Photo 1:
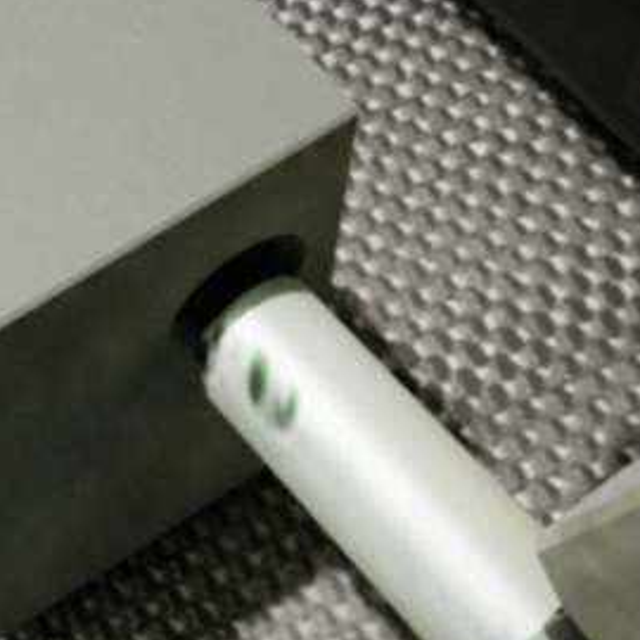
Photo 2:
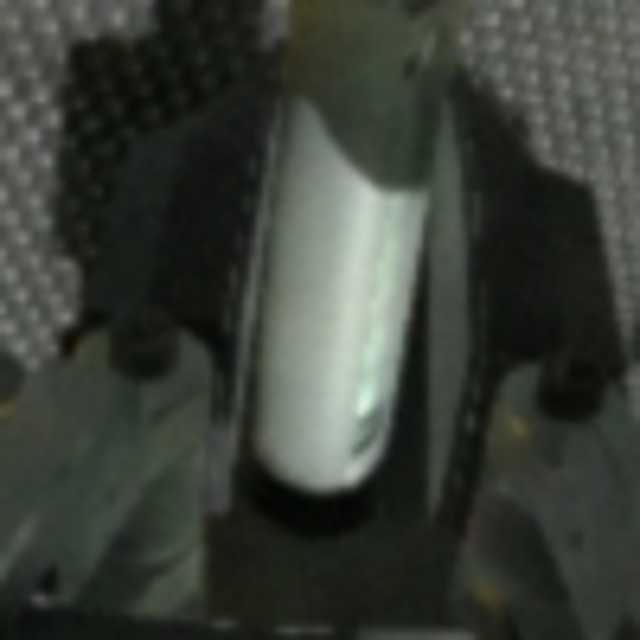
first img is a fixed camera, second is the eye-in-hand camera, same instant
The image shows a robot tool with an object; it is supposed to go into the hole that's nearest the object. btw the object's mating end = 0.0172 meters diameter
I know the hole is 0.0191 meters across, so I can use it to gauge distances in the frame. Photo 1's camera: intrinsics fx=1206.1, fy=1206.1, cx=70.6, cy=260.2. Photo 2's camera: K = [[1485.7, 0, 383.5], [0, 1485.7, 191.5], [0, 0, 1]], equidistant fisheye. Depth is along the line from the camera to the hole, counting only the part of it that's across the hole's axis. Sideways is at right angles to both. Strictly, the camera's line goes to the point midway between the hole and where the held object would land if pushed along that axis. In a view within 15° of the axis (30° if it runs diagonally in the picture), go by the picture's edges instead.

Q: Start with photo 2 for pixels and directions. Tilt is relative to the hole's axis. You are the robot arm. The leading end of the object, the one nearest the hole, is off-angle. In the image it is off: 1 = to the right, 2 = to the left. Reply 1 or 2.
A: 1
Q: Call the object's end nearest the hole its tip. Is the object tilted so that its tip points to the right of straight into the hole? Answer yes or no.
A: yes
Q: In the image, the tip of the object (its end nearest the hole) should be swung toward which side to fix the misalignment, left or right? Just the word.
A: left
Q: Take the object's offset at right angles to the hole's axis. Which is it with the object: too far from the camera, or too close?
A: Too far from the camera, 5 mm.
